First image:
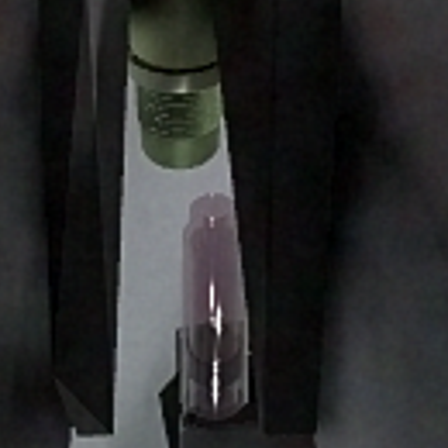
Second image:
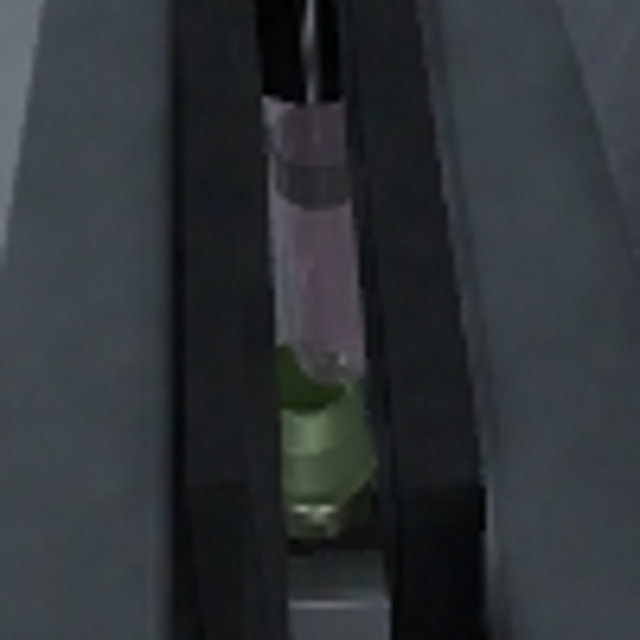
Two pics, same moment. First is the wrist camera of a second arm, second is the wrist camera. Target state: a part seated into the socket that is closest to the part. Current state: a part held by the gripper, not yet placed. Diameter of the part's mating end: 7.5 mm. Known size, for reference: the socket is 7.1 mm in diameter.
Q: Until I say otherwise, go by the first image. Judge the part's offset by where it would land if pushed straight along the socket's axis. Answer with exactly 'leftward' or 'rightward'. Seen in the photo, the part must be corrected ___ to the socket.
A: leftward
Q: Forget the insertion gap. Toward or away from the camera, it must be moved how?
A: Away from the camera
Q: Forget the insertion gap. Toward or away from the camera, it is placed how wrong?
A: Too much toward the camera
